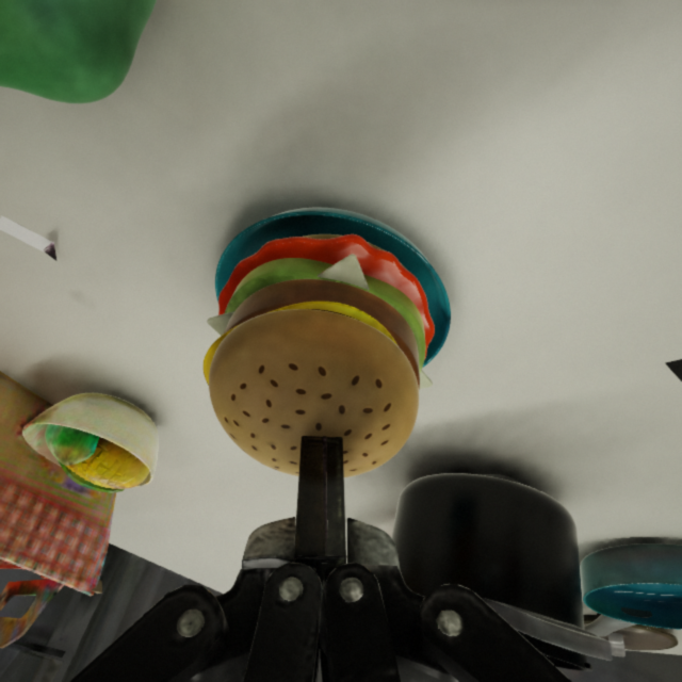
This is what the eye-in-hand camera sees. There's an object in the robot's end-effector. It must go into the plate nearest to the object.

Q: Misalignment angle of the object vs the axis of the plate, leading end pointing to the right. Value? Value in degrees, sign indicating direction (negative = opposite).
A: -3
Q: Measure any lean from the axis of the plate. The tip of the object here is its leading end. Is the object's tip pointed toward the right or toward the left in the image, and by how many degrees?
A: Toward the left, 3°
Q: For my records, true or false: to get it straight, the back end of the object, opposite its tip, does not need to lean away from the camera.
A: False
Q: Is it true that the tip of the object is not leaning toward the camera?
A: Yes
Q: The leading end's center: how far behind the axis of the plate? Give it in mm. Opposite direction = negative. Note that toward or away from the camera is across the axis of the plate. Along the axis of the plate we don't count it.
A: -10.2
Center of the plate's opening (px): (329, 316)
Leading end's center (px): (331, 312)
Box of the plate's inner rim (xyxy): [219, 215, 446, 385]
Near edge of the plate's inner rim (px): (356, 221)
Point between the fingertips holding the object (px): (319, 458)
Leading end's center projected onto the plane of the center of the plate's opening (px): (335, 299)
